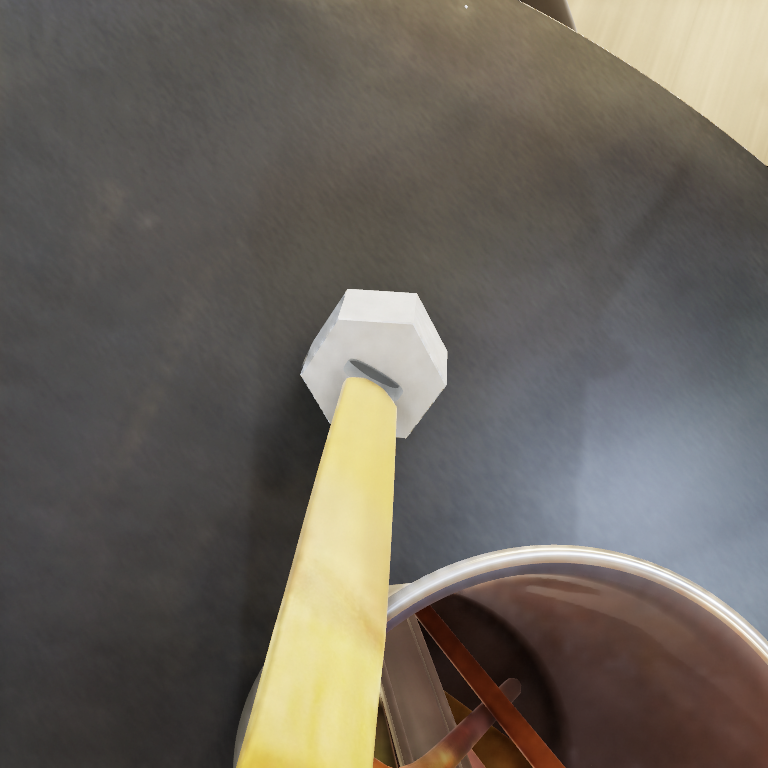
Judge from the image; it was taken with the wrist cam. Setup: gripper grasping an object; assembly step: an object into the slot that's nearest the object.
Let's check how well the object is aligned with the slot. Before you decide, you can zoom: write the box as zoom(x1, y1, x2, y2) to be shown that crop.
zoom(230, 330, 430, 530)
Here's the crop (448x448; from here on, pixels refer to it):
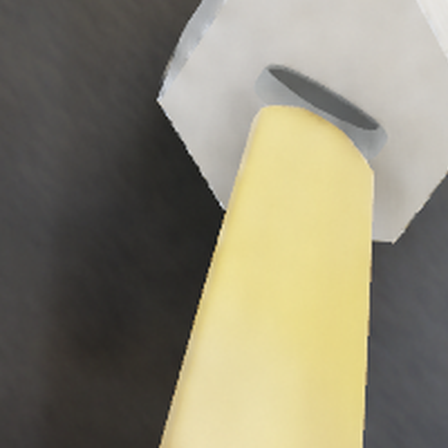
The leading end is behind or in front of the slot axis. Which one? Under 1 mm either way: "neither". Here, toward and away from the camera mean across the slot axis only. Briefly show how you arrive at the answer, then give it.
Leading end at (315, 135), slot at (320, 112)
Gap along the axis ≈ 4.2 mm
Pushed straight in, it lands at (317, 123)
Its miss has a component of 10.7 px away from the viewer
Scale that way ≈ 5.97 px/mm
Offset = 10.7 / 5.97 = 1.8 mm
So: Behind
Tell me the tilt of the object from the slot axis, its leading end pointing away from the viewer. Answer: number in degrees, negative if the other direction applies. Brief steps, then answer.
If it were straight, the object would be seen about 26° from end-on
It's seen about 23° from end-on
Its rear end leans 26 - 23 = 3° toward the viewer, so its leading end points away from the viewer
So: +3
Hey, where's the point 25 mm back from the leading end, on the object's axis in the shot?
(301, 203)
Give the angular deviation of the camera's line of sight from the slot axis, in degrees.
25°
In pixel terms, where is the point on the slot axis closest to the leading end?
(318, 124)
